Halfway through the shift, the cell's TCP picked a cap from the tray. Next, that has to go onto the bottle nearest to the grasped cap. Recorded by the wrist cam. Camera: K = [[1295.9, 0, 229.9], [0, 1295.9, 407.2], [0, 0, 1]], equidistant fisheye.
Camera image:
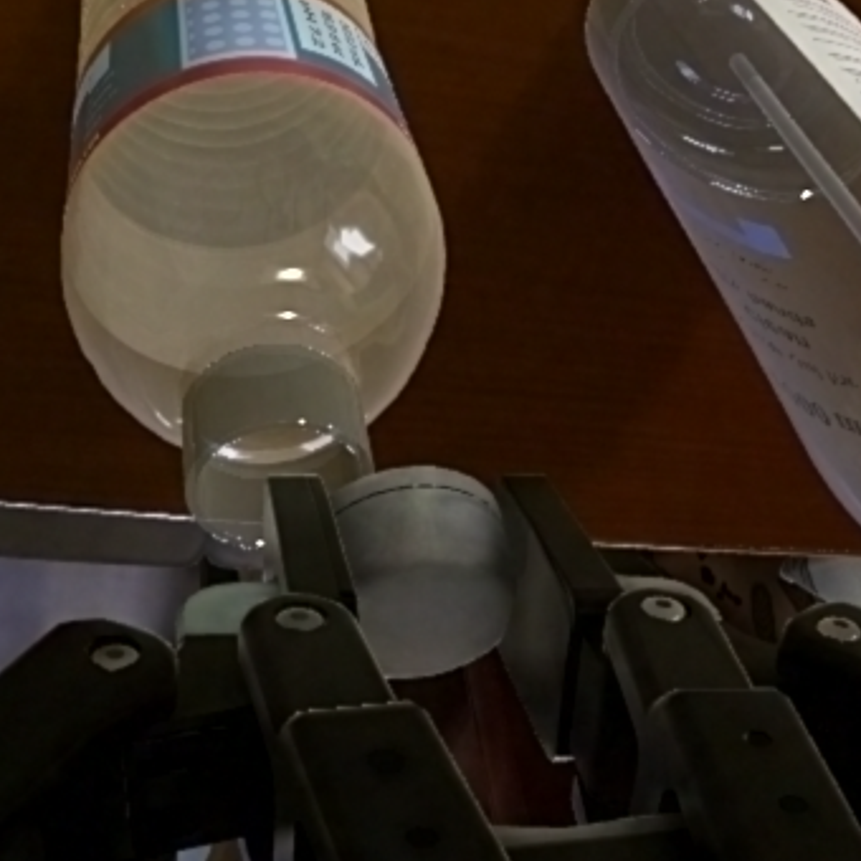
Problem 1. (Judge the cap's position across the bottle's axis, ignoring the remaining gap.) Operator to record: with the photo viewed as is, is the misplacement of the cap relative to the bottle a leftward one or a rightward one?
Rightward
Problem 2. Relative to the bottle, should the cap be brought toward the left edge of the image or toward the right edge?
It should be brought toward the left edge.
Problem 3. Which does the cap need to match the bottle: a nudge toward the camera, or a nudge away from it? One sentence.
It needs a nudge toward the camera.
